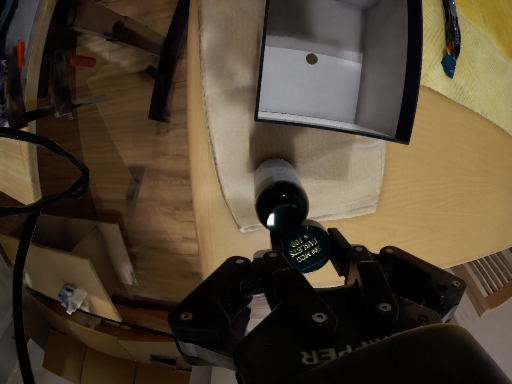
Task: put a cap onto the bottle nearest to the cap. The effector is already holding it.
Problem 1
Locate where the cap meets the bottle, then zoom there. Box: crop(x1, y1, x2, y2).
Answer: crop(220, 170, 340, 290)
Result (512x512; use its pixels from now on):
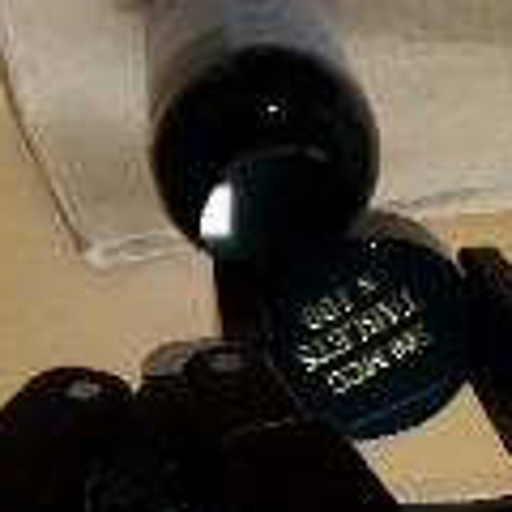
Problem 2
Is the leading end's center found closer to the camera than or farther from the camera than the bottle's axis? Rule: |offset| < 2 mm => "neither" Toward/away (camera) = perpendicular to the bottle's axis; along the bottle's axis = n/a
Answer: farther
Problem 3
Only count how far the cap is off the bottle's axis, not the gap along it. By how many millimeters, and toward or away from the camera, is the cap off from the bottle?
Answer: 11.9 mm away from the camera.
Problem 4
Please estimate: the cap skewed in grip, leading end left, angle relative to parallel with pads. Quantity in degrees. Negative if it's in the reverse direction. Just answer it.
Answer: -2.1
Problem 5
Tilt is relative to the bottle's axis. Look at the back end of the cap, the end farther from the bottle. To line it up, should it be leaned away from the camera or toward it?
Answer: Away
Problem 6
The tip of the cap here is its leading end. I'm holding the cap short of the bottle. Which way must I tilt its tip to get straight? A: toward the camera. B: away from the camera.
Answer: A
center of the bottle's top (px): (282, 225)
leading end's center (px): (357, 311)
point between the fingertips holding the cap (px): (354, 300)
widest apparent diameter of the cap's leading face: 220 px
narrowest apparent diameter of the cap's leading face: 192 px
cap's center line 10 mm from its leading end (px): (366, 337)
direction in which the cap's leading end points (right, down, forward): [0.05, -0.22, 0.97]
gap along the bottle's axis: 16.6 mm
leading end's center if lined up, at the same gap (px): (294, 275)
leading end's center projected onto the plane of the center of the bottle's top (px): (341, 260)
